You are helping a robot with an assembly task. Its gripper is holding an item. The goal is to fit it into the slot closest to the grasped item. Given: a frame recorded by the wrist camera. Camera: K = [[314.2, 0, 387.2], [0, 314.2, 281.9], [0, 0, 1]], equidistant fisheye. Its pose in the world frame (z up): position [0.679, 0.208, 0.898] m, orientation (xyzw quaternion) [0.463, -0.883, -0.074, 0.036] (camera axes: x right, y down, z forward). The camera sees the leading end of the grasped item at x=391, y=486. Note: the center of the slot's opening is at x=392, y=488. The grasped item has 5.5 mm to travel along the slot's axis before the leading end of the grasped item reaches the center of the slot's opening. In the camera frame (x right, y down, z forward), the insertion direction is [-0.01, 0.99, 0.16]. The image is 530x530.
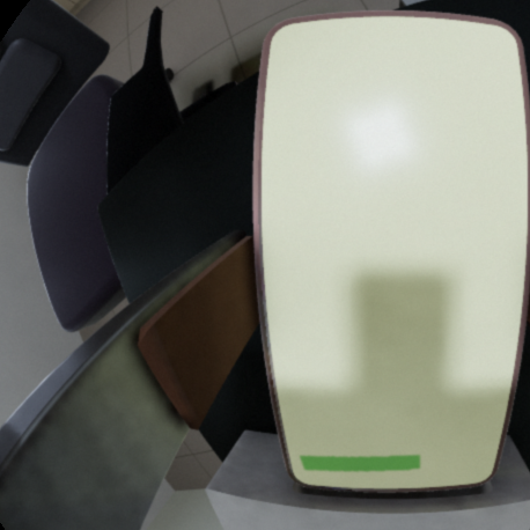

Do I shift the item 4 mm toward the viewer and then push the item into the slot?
Not yet. That move goes the wrong way. Shift the item 4 mm away from the viewer. Then slide it straight in.

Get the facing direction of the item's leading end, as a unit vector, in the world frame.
[-0.82, 0.57, -0.03]

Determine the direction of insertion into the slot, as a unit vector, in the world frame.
[-0.82, 0.57, 0.00]

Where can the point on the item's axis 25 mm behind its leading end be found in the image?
x=392, y=438

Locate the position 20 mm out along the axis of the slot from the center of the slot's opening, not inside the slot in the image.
x=393, y=452

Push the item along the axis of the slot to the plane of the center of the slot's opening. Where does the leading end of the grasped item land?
x=391, y=495
